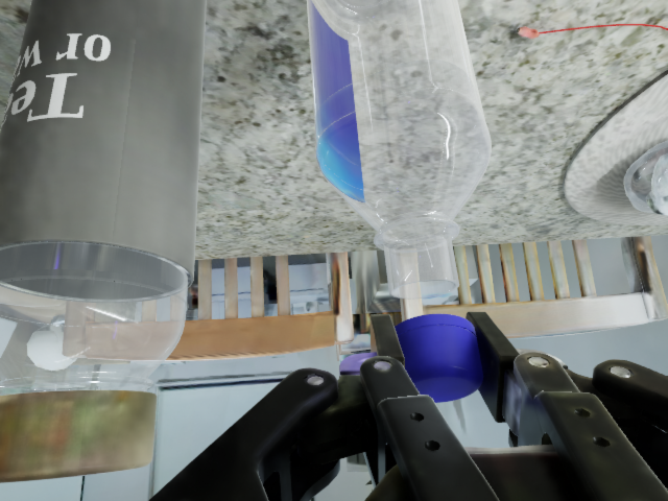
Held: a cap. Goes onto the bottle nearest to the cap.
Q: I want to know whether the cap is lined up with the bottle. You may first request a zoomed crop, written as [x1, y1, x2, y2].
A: [350, 240, 550, 440]
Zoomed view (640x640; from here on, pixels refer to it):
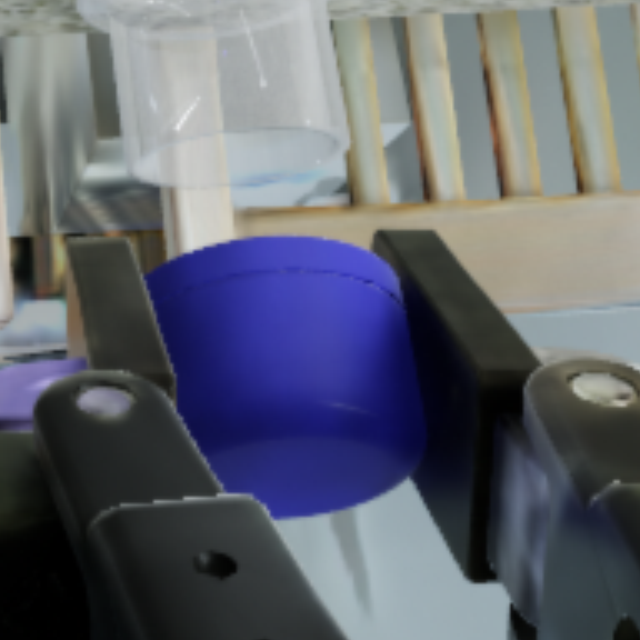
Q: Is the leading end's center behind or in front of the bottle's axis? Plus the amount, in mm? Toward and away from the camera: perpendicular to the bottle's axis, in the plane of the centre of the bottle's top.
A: Behind, 0.3 mm
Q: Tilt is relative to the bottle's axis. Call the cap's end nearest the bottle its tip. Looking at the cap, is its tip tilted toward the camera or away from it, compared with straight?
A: away
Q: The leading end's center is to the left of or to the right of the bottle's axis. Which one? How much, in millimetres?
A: 0.0 mm
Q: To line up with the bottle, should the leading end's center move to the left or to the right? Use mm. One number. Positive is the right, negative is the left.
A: 0.0
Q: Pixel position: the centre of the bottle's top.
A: (237, 158)
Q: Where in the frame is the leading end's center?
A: (259, 302)
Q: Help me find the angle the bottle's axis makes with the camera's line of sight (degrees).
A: 75°
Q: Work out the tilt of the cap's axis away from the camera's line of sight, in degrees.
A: 63°
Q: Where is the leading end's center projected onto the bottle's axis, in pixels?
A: (258, 302)
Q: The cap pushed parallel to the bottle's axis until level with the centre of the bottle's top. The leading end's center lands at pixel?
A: (237, 158)
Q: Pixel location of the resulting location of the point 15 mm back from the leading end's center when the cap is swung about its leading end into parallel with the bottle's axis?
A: (280, 443)
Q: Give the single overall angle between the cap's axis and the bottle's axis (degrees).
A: 17°
